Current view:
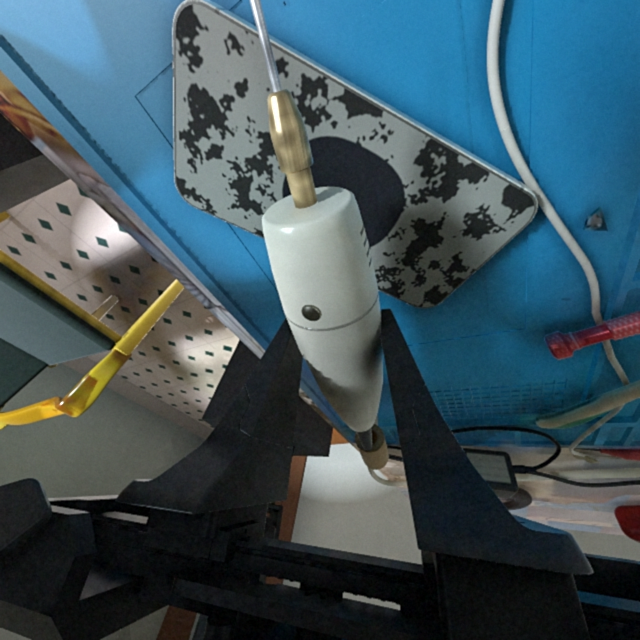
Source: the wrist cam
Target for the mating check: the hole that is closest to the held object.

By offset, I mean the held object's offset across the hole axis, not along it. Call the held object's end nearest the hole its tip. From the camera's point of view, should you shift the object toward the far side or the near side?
The far side
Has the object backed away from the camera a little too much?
No
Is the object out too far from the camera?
No
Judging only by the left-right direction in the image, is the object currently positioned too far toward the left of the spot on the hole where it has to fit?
Yes
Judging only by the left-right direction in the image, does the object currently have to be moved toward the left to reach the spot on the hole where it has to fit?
No
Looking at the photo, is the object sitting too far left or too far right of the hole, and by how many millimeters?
Too far left, 3.2 mm
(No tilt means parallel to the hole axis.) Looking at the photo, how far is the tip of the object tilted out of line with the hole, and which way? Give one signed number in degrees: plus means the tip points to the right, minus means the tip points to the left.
-2°
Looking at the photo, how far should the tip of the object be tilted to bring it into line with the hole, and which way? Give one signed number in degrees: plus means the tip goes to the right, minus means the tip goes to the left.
2°
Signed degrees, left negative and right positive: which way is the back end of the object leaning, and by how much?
+2°
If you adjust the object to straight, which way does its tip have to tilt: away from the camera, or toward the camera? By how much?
Away from the camera, 2 degrees
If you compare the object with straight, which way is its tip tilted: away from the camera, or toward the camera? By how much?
Toward the camera, 2 degrees
